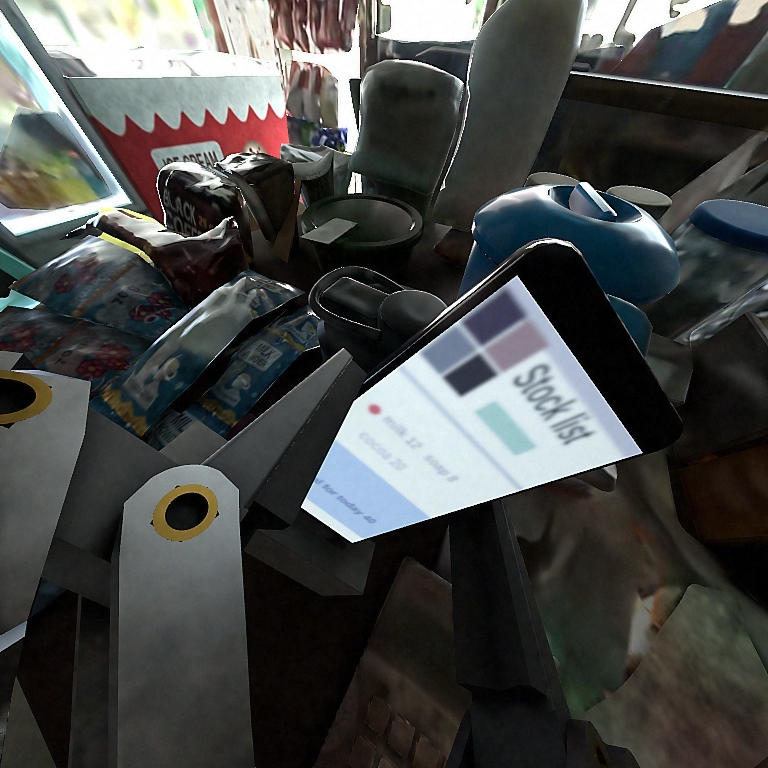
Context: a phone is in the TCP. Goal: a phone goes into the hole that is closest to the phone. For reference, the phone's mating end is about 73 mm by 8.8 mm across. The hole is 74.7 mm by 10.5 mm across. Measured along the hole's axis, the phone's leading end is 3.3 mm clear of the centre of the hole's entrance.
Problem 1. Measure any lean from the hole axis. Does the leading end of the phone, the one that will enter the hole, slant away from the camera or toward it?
toward
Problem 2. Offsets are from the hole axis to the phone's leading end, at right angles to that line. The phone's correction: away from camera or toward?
Toward the camera.
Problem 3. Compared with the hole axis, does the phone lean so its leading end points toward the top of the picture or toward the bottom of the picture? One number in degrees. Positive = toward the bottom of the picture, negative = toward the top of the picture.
2
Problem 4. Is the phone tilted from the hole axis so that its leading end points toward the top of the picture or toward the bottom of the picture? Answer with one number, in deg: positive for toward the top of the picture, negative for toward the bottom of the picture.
-2
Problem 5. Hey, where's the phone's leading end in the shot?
(305, 506)
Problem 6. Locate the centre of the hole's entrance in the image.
(299, 510)
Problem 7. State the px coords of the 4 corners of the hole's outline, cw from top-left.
(250, 465), (350, 533), (344, 551), (237, 481)
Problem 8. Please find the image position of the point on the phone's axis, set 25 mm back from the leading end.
(330, 493)
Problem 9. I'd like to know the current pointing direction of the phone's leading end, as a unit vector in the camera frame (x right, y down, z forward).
[-0.69, 0.52, 0.50]
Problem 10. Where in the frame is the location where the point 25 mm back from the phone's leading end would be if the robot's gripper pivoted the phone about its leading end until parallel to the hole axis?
(329, 496)
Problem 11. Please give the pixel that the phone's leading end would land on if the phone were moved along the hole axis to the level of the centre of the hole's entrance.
(302, 508)
